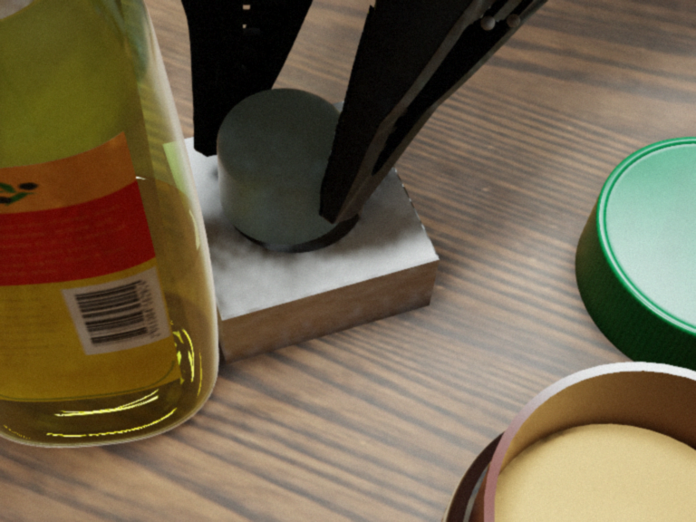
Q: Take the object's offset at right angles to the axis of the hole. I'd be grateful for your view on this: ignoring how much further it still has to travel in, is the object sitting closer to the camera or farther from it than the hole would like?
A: closer

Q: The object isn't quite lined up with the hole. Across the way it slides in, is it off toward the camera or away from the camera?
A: toward

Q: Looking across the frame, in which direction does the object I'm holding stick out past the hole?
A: To the left.
